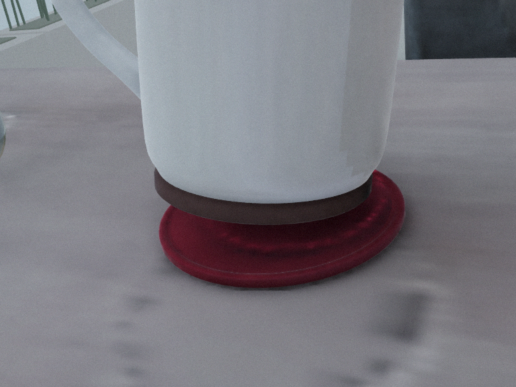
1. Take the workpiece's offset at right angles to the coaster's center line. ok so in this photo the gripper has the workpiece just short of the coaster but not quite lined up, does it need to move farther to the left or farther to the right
farther to the right
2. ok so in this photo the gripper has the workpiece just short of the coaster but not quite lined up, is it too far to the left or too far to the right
too far to the left
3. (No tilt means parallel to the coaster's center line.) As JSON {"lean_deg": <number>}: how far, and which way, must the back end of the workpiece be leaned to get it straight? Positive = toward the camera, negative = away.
{"lean_deg": 6}
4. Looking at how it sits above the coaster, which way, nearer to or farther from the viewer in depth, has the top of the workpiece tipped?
Away from the viewer
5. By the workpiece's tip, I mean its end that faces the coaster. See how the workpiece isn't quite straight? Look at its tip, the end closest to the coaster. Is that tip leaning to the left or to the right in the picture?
Left
